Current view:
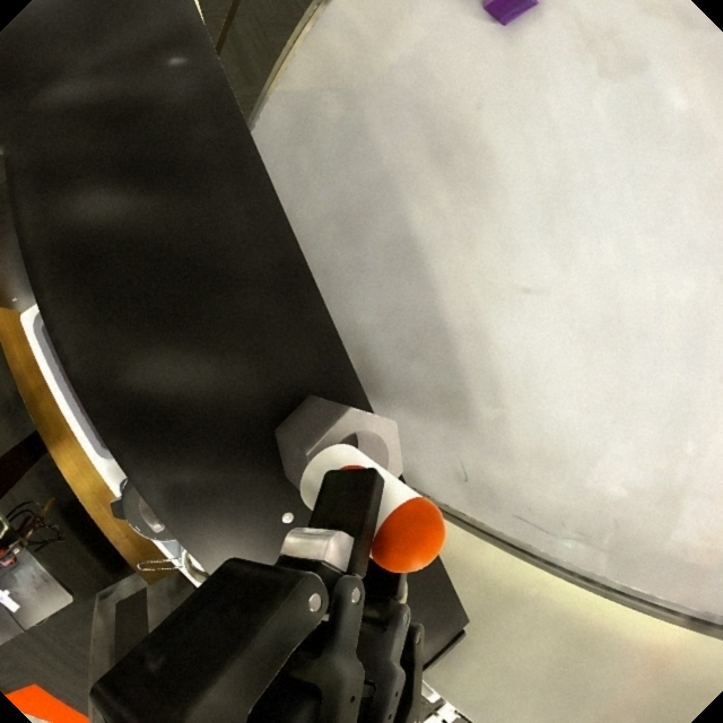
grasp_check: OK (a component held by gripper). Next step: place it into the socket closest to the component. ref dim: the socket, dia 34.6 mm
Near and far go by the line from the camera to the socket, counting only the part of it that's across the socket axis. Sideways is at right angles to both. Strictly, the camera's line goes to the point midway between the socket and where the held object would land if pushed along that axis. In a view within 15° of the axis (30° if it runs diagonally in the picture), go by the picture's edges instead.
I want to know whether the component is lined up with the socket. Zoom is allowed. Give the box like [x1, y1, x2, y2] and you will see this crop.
[230, 290, 540, 600]
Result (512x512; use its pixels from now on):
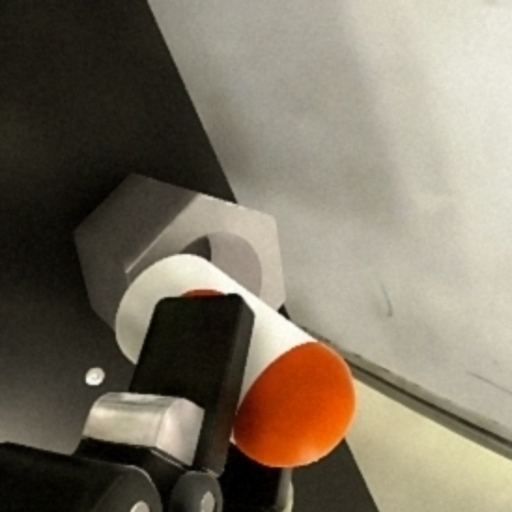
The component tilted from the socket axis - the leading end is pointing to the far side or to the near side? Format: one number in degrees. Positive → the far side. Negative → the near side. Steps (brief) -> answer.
If it were straight, the component would be seen about 35° from end-on
It's seen about 45° from end-on
Its rear end leans 45 - 35 = 10° to the far side, so its leading end points to the near side
Final answer: -10
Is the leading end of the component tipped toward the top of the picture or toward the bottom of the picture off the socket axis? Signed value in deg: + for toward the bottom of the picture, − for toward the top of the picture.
-3
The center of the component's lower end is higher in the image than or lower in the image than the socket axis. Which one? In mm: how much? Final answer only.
12.0 mm lower
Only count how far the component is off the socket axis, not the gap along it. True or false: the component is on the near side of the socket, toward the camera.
True
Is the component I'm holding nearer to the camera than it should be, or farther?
It's nearer than it should be.
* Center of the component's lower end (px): (169, 310)
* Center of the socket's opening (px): (214, 288)
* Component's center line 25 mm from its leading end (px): (228, 357)
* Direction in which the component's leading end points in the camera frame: [-0.61, -0.20, 0.77]
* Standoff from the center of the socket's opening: 7.8 mm
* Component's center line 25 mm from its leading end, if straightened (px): (219, 346)
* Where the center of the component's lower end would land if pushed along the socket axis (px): (156, 301)
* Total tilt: 11°
